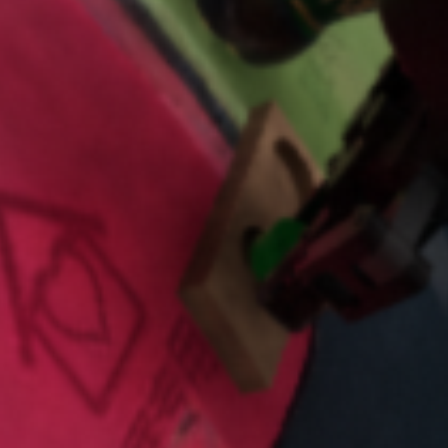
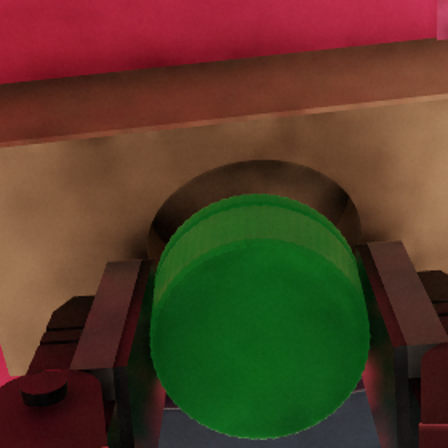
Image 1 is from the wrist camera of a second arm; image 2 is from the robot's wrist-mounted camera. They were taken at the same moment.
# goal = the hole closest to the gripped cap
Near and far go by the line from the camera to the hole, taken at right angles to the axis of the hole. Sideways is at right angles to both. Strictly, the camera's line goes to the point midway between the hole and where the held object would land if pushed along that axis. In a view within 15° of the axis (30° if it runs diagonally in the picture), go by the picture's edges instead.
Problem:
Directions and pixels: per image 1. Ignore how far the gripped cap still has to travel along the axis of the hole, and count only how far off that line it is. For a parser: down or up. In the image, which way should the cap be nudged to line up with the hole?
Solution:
up
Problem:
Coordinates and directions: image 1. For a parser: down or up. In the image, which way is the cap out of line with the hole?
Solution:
down
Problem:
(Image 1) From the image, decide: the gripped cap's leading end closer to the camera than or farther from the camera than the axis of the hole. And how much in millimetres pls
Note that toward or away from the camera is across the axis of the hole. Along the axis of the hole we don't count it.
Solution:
1.4 mm farther
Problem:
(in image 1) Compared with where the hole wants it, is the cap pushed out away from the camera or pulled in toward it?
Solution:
Pushed out
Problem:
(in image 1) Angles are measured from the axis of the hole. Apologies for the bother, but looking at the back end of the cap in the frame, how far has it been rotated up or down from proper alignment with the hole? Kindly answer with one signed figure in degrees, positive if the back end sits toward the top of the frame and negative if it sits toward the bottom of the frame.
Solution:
+16°
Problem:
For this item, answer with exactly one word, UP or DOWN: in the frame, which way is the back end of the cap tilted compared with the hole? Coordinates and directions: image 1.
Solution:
UP
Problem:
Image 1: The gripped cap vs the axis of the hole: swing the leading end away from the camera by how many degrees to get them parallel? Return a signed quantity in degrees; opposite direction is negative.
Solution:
-13
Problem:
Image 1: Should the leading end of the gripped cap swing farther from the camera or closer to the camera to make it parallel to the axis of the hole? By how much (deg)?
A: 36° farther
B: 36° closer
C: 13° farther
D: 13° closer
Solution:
D
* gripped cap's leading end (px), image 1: (280,274)
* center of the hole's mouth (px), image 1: (265,268)
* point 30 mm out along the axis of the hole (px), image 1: (325,251)
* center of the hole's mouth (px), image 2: (255,243)
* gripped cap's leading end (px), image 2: (257,287)
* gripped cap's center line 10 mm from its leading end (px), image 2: (259,319)
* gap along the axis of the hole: 5.4 mm
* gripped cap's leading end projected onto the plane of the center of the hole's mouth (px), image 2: (253,261)
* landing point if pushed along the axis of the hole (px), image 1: (270,277)
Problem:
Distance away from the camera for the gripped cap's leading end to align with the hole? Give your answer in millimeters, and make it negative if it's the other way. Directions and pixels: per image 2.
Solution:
-3.7
